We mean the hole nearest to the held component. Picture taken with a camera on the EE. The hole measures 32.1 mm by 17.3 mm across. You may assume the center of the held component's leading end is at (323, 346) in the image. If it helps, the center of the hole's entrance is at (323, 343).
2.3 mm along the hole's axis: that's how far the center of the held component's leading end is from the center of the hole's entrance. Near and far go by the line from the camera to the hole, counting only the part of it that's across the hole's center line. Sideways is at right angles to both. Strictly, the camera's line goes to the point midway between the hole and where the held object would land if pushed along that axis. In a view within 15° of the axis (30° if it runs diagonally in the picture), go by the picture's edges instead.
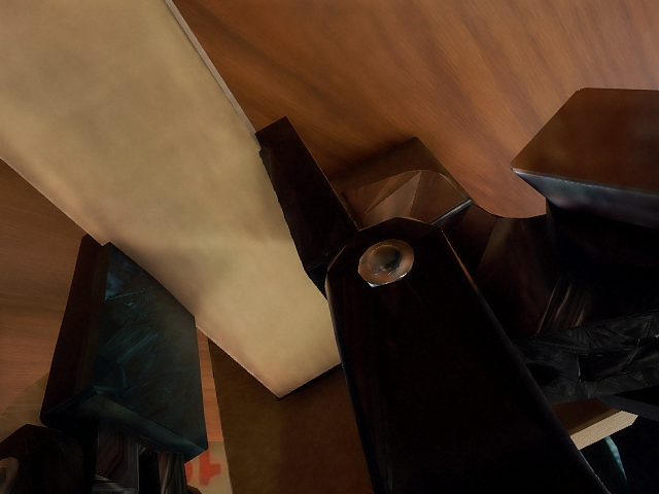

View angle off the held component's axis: 41°
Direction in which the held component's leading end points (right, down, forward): [0.43, 0.65, 0.63]
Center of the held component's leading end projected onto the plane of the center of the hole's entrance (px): (326, 349)
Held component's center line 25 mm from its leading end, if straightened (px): (280, 298)

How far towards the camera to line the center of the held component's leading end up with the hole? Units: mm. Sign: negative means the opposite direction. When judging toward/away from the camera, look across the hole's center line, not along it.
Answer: -1.9

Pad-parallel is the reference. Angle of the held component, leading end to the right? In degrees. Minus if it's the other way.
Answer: 1

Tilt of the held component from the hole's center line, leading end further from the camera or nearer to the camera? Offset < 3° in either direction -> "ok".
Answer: Nearer

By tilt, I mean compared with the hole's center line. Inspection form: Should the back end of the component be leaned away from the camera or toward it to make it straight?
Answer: The back end should be leaned 9° toward the camera.

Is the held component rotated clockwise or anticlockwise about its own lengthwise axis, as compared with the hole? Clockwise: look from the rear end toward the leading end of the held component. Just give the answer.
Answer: Anticlockwise

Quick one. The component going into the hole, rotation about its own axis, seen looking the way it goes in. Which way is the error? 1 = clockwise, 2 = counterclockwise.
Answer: 2
